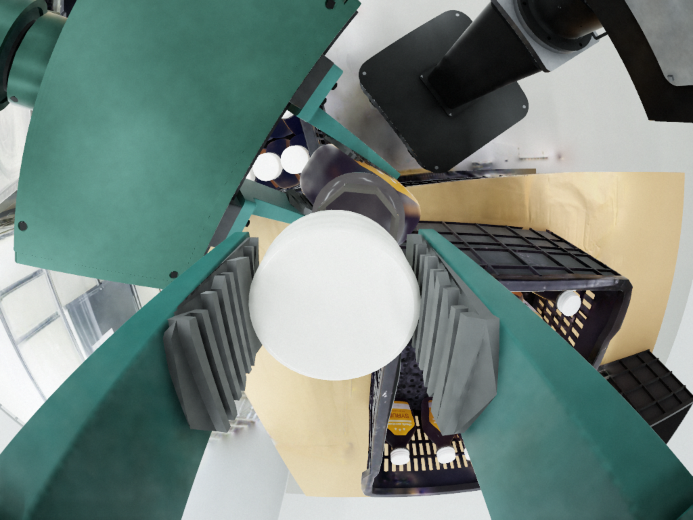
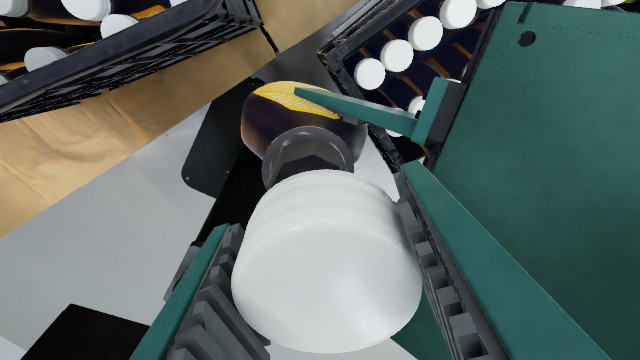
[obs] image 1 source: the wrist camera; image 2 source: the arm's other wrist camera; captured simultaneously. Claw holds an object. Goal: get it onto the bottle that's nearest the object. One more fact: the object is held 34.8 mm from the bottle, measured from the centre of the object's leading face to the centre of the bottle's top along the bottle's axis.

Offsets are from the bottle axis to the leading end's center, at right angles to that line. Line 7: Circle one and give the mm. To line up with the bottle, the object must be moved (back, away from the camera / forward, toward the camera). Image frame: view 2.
Back, away from the camera, 5.7 mm

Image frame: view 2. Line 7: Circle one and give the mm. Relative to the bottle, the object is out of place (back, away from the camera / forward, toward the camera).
Forward, toward the camera, 5.7 mm

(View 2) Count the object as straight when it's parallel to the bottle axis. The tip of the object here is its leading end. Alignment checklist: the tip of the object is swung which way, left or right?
right

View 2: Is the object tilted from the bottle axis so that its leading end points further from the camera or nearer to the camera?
Nearer

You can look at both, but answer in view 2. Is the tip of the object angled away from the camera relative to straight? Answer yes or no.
no
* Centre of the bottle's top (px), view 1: (357, 229)
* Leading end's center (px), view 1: (334, 280)
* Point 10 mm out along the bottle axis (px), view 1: (356, 237)
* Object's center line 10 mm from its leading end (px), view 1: (334, 297)
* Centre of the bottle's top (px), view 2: (309, 191)
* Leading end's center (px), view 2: (325, 235)
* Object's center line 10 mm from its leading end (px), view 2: (326, 265)
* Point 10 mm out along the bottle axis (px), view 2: (311, 205)
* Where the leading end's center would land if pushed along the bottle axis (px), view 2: (316, 176)
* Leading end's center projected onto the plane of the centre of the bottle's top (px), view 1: (344, 242)
